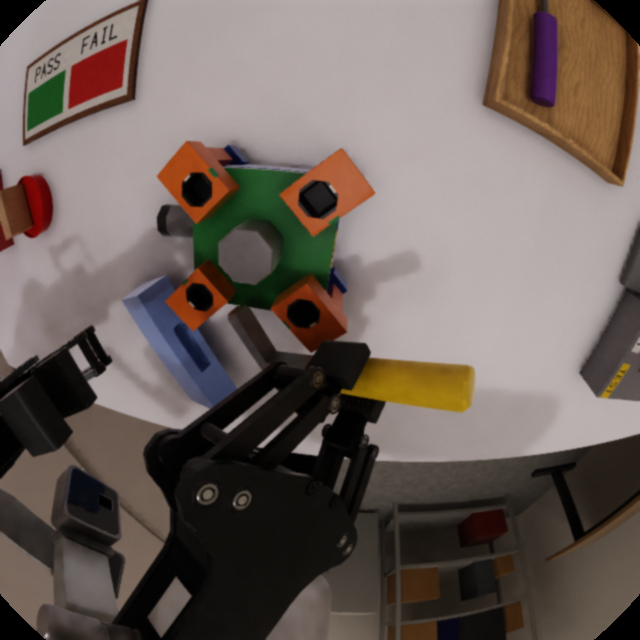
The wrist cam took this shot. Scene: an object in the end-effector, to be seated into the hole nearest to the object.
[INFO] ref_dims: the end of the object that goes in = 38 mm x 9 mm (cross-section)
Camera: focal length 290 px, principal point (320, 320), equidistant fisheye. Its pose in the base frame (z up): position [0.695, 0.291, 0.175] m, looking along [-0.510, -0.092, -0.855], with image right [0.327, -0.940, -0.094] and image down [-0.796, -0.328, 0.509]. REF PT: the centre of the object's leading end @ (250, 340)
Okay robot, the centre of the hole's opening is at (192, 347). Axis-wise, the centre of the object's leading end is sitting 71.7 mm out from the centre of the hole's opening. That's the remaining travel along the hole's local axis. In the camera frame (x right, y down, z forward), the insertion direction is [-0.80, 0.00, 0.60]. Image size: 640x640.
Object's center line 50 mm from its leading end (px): (327, 347)
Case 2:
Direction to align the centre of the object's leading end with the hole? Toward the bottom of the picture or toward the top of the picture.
Down
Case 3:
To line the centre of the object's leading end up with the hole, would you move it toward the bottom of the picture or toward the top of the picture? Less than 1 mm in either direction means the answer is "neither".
Down
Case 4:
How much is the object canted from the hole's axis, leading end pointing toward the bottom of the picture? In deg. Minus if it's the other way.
-1
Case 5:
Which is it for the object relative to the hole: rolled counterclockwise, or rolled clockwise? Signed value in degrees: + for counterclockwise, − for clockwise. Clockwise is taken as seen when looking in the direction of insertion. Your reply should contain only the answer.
2
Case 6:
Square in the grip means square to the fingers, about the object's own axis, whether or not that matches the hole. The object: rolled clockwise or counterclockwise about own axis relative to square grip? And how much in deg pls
Clockwise, 6 deg
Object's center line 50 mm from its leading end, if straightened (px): (333, 345)
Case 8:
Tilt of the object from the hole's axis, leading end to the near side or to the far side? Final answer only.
Far side
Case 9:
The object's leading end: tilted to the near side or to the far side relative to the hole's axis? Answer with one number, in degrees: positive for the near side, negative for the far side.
-4
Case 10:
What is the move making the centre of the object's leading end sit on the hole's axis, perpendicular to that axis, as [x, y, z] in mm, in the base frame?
[-7.8, -5.5, 1.4]
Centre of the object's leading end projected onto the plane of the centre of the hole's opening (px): (186, 335)
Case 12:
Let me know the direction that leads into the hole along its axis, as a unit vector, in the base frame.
[-0.57, 0.69, -0.44]
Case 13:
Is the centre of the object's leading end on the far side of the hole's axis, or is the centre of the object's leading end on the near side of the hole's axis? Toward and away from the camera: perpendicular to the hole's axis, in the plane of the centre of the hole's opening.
Near side
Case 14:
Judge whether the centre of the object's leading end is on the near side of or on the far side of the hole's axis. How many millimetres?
Near side, 5.4 mm
